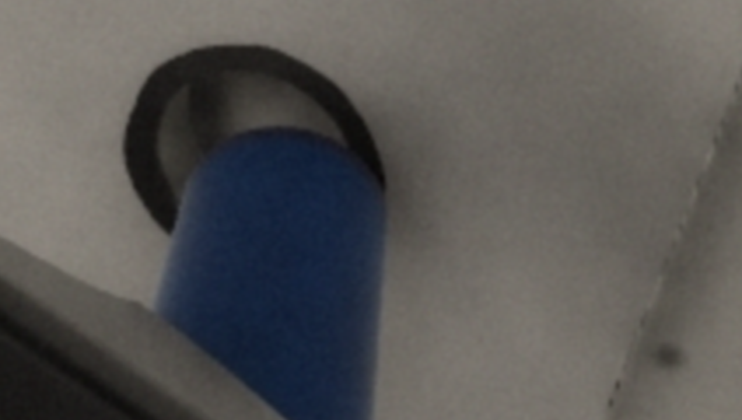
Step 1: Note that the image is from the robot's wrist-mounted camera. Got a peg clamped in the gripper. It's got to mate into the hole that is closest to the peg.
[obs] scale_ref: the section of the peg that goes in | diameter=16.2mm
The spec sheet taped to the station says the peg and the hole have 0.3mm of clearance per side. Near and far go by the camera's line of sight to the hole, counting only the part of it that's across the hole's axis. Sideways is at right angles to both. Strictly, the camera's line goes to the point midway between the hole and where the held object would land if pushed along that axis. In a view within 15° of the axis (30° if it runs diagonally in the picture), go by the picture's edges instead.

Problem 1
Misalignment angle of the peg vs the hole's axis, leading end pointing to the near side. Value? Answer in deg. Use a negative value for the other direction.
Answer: -6
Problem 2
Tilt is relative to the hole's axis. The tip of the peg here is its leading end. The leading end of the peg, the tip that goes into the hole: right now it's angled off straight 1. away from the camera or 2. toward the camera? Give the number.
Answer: 1
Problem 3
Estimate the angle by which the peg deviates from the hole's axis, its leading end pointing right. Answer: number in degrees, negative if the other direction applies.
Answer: -11
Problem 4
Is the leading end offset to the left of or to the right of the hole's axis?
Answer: right
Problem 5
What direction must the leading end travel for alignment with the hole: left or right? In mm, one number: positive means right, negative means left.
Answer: -4.2
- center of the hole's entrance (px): (252, 166)
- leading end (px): (285, 213)
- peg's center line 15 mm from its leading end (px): (265, 325)
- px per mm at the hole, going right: 12.3
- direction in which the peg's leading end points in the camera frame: [0.10, -0.51, 0.85]
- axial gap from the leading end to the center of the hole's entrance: 4.2 mm
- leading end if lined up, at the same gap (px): (235, 192)
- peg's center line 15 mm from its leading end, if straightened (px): (222, 320)
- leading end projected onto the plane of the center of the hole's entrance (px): (301, 186)
